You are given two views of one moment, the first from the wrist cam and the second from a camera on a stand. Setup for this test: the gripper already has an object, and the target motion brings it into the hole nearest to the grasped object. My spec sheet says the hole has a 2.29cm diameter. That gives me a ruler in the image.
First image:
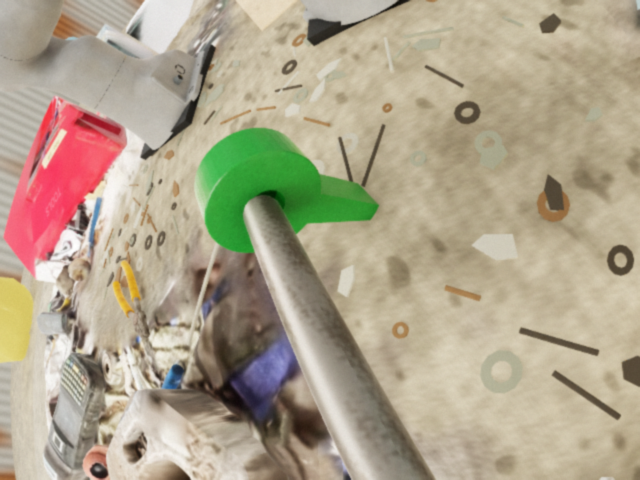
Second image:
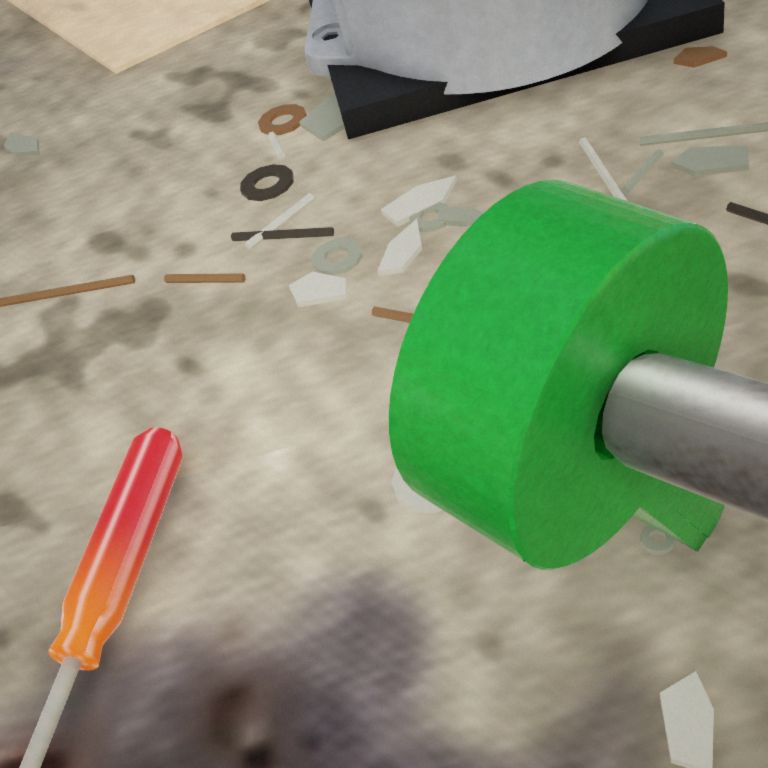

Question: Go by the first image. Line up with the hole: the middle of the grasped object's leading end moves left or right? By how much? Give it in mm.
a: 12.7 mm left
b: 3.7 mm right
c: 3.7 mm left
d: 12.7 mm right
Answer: b

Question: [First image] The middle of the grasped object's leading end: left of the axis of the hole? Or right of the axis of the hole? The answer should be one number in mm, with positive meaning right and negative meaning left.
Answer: -3.7

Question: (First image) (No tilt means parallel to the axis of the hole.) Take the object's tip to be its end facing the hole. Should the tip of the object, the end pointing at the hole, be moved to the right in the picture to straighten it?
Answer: No

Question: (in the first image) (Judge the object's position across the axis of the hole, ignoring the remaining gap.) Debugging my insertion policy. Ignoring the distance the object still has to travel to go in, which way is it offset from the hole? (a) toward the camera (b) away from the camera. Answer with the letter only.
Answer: a

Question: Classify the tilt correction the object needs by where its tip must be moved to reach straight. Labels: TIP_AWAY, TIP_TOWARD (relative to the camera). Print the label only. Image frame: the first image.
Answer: TIP_TOWARD

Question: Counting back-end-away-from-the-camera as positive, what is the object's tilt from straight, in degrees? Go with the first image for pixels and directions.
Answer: -9 degrees
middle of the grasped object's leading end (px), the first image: [261, 210]
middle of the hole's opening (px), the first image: [266, 207]
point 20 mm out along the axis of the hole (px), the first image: [280, 229]
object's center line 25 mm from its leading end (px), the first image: [272, 237]
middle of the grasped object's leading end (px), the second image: [634, 406]
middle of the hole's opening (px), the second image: [629, 405]
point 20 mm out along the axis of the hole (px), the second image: [725, 450]
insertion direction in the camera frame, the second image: [-0.71, -0.39, 0.59]
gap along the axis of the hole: 2.7 mm
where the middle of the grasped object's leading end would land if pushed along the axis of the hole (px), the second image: [621, 400]
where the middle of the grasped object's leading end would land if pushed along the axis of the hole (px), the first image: [259, 207]
